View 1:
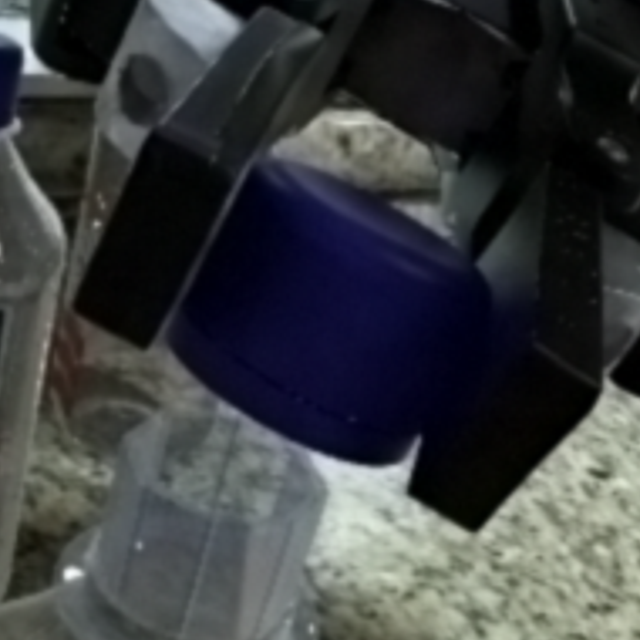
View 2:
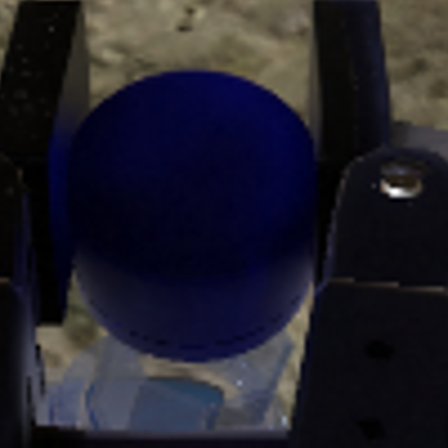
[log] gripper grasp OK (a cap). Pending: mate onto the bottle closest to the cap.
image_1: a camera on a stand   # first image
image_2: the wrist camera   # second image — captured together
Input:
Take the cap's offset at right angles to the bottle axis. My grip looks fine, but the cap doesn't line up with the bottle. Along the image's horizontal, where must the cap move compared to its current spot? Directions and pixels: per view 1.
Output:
To the left of it.
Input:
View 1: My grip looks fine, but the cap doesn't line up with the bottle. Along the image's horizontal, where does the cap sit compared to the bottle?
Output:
To the right of it.
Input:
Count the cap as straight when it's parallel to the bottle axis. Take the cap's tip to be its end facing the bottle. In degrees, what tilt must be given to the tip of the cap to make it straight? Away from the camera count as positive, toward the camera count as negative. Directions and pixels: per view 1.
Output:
+8°
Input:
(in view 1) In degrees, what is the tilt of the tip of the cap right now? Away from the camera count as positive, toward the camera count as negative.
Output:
-8°
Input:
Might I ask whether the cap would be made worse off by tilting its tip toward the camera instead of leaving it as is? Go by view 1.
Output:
Yes
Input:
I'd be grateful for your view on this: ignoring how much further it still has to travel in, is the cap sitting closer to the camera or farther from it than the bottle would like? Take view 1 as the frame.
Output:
closer
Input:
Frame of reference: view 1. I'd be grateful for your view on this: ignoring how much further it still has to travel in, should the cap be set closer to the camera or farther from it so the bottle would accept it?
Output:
farther
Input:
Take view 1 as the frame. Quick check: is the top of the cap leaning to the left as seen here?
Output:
No.
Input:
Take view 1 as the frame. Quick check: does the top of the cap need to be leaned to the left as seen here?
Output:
Yes.
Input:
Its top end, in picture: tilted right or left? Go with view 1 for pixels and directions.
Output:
right
